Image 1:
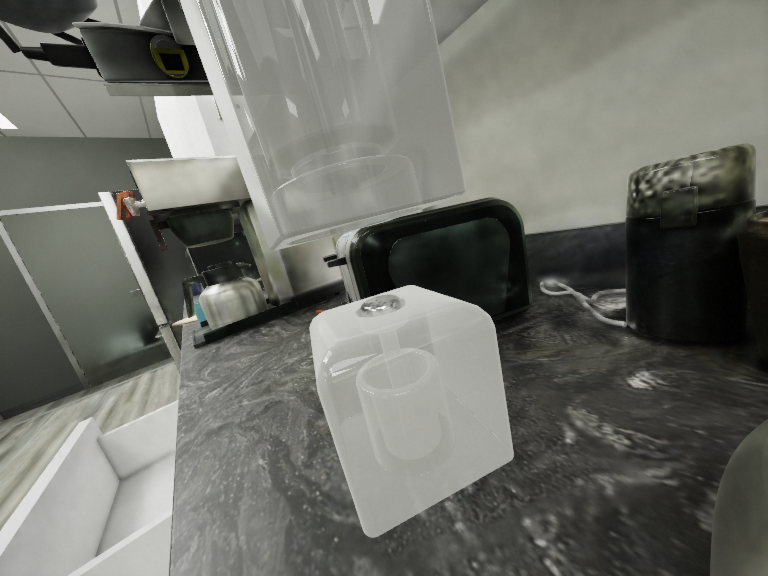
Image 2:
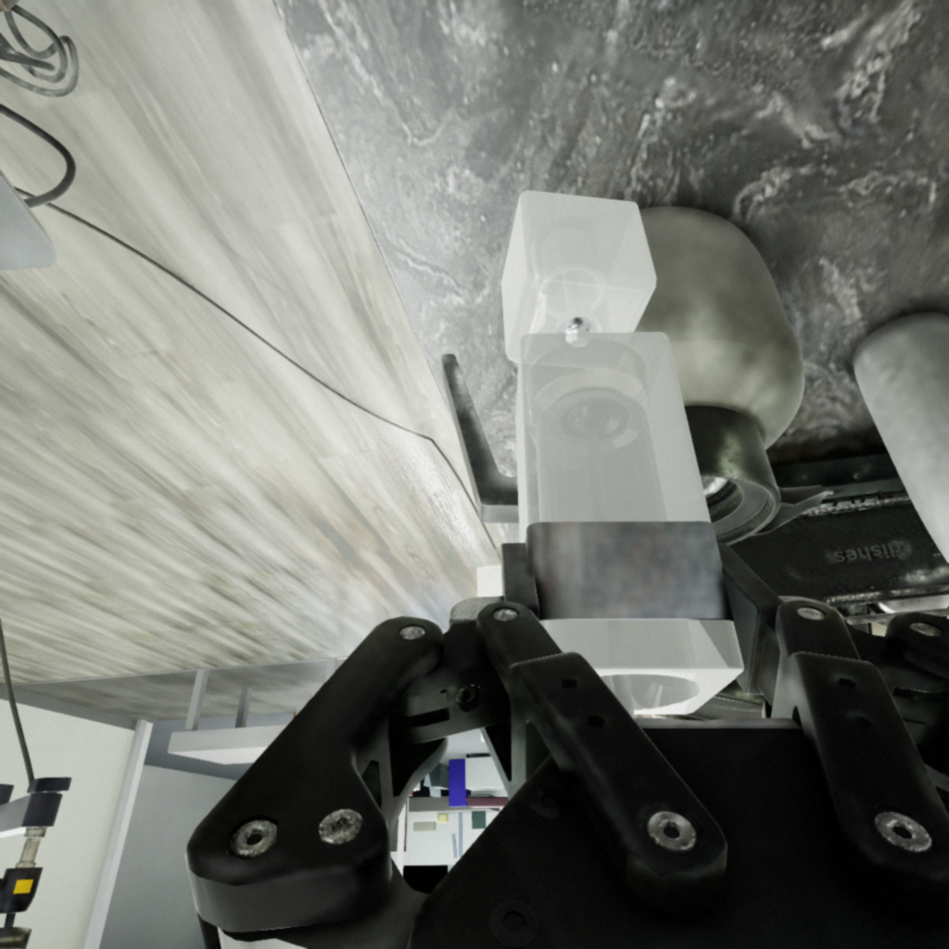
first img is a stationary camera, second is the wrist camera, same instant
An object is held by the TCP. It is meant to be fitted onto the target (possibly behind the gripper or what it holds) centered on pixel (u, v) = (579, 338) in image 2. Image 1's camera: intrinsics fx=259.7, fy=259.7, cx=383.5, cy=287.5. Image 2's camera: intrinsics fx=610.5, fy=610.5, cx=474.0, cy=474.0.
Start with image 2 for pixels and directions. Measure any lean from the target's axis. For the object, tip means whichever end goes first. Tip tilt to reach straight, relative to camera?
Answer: 1.7° toward the camera.
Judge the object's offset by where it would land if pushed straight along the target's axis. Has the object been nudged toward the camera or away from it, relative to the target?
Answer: Toward it
